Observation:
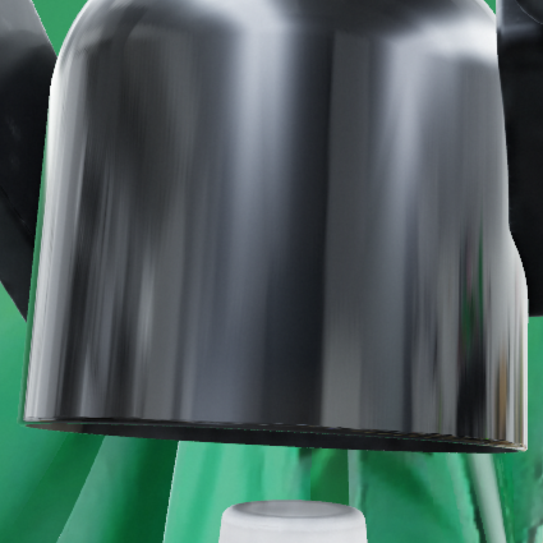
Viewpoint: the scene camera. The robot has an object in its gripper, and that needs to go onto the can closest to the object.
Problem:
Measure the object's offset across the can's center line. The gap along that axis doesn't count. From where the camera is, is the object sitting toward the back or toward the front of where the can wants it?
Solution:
front
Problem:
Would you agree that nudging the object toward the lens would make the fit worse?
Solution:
Yes
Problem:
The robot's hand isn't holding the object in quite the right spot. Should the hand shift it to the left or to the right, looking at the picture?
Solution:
It should shift it to the right.
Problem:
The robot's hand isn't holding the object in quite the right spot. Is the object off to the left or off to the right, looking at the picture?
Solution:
It's off to the left.
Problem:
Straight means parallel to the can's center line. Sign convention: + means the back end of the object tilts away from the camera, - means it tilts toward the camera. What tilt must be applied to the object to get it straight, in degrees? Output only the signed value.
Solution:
-6
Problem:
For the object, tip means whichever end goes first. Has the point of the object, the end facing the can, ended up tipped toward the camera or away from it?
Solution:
Toward the camera
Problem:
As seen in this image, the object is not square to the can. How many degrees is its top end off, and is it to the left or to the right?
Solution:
2 degrees, to the right
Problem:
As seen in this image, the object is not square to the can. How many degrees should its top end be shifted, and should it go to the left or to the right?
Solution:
2 degrees, to the left
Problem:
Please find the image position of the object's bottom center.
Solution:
(272,440)
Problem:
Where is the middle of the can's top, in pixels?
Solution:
(293,508)
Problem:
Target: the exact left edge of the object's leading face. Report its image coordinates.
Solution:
(23,427)
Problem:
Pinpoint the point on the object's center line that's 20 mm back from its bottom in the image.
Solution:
(281,257)
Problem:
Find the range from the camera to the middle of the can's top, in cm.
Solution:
11.9 cm
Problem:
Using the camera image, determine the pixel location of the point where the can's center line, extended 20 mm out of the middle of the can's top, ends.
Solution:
(297,324)
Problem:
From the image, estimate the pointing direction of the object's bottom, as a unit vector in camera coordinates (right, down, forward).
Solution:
[-0.05, 0.99, -0.13]
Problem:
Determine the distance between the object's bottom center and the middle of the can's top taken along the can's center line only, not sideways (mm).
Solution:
8
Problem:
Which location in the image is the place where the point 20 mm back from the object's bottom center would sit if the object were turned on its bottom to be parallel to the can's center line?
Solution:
(275,253)
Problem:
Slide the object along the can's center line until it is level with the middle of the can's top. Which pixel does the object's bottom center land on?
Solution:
(270,510)
